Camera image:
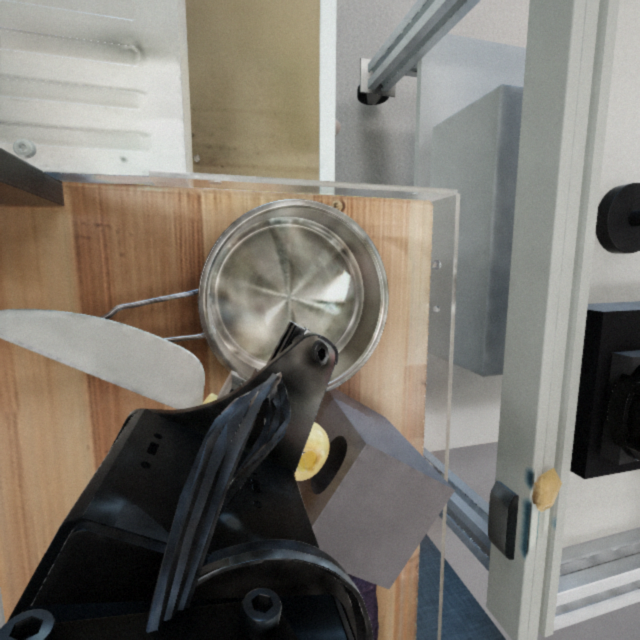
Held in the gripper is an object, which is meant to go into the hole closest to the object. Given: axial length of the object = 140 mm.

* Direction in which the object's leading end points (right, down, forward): [0.85, 0.49, 0.21]
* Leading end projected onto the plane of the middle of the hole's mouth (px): (329, 463)
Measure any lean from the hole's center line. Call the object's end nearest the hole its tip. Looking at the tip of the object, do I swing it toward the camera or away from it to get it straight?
Away
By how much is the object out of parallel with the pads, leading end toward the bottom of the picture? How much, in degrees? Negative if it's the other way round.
+1
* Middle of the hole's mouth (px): (328, 464)
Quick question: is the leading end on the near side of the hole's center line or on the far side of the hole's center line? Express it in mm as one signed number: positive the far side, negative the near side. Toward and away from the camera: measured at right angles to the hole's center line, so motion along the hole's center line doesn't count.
-0.4
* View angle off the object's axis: 68°
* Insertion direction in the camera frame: [0.80, 0.51, 0.31]
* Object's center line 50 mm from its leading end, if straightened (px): (224, 411)
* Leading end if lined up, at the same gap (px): (323, 461)
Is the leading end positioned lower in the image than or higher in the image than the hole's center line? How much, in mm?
Higher, 0.6 mm
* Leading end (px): (324, 460)
